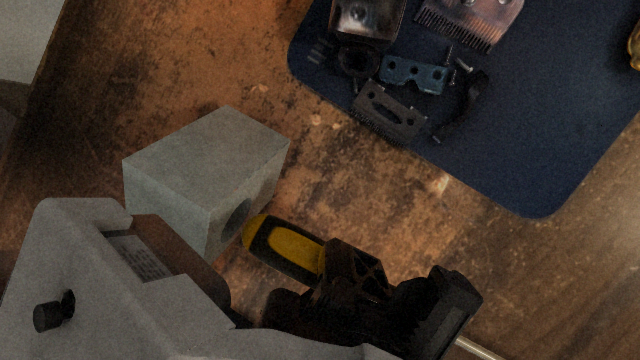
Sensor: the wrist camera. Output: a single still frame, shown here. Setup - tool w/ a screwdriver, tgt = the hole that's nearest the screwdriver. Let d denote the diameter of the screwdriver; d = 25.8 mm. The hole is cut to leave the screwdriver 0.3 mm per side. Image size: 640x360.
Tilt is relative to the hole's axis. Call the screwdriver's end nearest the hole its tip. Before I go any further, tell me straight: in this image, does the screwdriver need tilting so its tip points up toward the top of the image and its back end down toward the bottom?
Yes
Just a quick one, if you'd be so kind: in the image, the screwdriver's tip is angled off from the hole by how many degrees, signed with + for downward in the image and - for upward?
+2°
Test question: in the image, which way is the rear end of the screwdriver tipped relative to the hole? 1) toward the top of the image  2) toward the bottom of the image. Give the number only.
1
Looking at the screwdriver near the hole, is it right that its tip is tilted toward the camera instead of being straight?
Yes
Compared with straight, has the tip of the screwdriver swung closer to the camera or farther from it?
closer
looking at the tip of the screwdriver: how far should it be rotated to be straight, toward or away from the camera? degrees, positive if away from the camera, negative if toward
+4°
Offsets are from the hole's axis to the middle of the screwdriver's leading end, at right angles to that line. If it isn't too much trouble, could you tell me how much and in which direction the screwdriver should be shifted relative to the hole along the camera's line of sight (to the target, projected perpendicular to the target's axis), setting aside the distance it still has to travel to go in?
9.8 mm toward the camera
